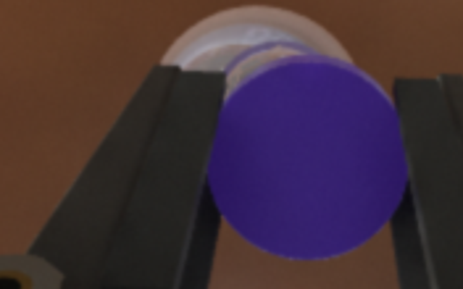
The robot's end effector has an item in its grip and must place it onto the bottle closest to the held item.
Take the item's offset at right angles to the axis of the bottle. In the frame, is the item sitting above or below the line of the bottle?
Below
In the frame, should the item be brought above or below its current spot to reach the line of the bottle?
Above
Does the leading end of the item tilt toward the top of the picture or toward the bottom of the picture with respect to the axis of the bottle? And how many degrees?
Up, 9°
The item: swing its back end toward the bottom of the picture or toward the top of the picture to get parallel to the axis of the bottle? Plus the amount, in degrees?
Up, 9°
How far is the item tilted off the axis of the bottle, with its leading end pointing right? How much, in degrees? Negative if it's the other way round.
8
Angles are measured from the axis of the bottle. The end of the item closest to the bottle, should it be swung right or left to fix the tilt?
It should be swung left.
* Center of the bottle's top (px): (285, 108)
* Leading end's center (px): (308, 149)
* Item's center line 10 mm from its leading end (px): (308, 161)
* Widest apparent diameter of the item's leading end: 192 px
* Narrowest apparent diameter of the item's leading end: 187 px
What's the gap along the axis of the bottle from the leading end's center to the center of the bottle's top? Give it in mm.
Unclear when looking along the axis: about 20 to 38 mm. A look from the side would help.
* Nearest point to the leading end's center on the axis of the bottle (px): (309, 104)
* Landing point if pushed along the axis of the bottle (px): (284, 145)
